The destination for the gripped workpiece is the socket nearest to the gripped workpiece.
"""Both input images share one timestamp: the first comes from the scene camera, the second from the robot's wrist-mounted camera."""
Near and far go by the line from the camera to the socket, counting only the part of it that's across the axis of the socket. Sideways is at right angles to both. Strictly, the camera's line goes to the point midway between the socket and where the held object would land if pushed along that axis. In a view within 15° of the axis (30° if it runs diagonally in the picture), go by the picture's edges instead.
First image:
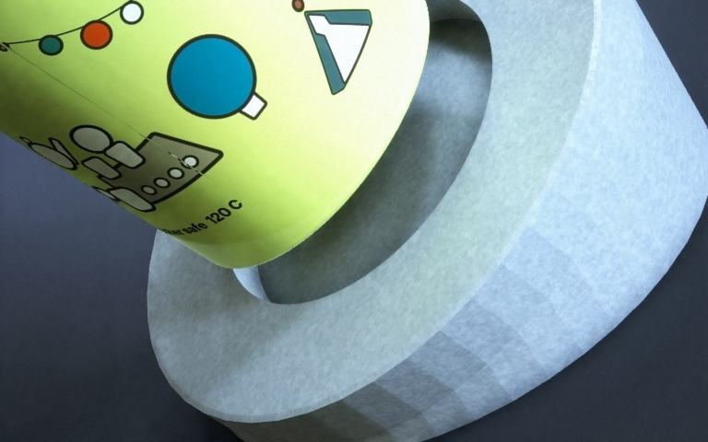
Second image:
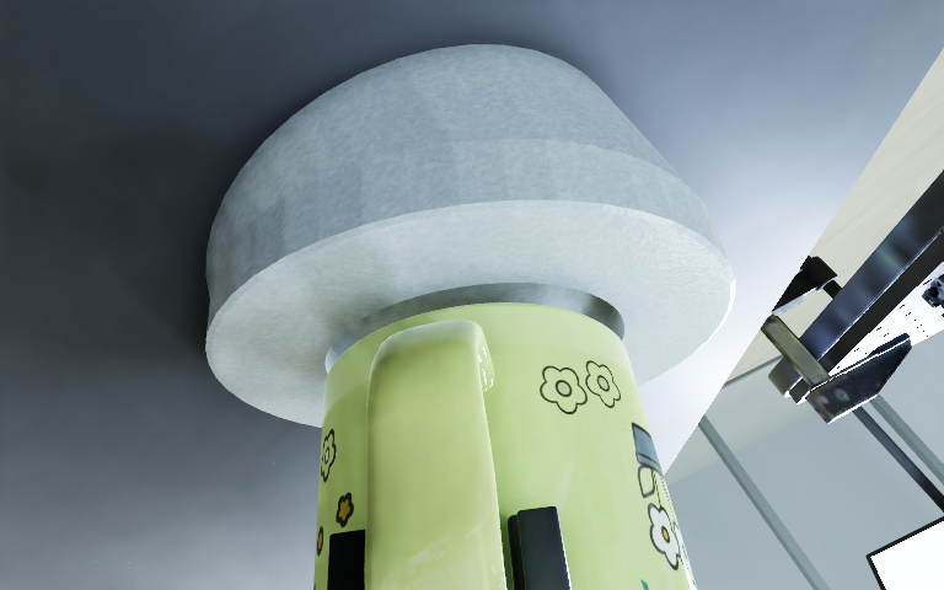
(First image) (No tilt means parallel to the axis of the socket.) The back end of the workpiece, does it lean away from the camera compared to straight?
Yes
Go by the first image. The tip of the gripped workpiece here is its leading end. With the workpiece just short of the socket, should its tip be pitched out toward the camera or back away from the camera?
Back away from the camera
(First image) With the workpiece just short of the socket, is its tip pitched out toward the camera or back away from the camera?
Out toward the camera
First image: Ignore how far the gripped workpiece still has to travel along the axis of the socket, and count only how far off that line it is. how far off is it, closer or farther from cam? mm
farther, 5.8 mm
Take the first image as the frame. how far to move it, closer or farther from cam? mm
closer, 5.8 mm
